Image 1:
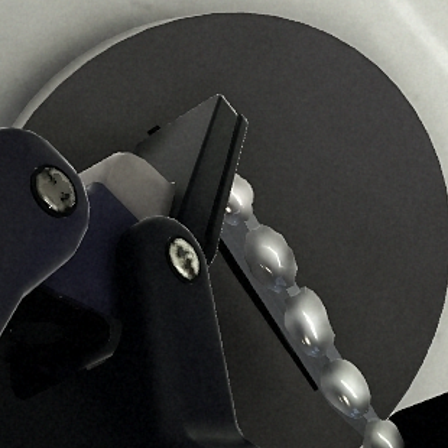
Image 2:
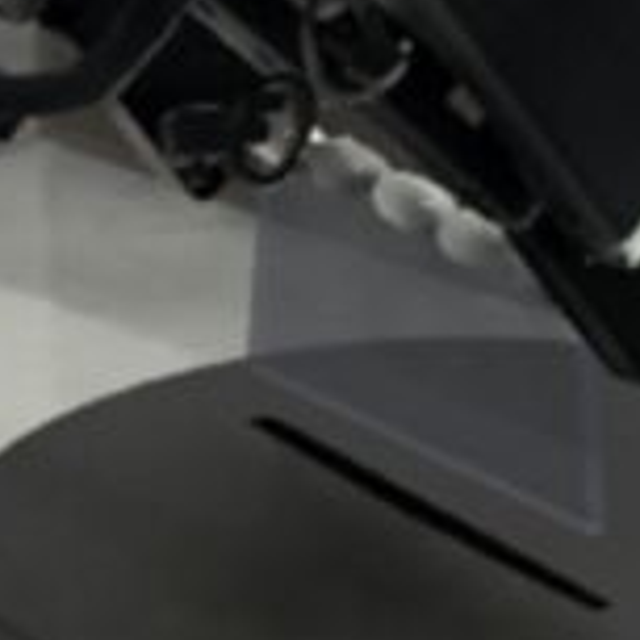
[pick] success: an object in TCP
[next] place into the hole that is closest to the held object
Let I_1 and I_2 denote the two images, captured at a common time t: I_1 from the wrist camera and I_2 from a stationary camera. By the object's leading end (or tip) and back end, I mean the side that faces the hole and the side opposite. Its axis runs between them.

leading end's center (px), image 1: [249, 272]
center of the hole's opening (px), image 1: [238, 264]
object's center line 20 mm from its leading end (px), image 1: [283, 299]
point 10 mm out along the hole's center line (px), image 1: [252, 277]
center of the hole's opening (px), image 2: [423, 511]
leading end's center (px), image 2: [420, 449]
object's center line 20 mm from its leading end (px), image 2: [415, 294]
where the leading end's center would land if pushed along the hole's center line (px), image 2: [422, 509]
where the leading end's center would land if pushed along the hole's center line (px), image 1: [238, 261]

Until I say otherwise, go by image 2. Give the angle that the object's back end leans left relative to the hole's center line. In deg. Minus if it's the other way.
-1

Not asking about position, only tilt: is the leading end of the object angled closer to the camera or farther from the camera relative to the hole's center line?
closer

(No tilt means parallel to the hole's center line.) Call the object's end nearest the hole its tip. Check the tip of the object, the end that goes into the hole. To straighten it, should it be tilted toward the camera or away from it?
Away from it

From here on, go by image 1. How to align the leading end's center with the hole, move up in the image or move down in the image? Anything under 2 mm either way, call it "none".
none

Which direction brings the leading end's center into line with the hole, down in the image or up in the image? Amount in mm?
0.5 mm down
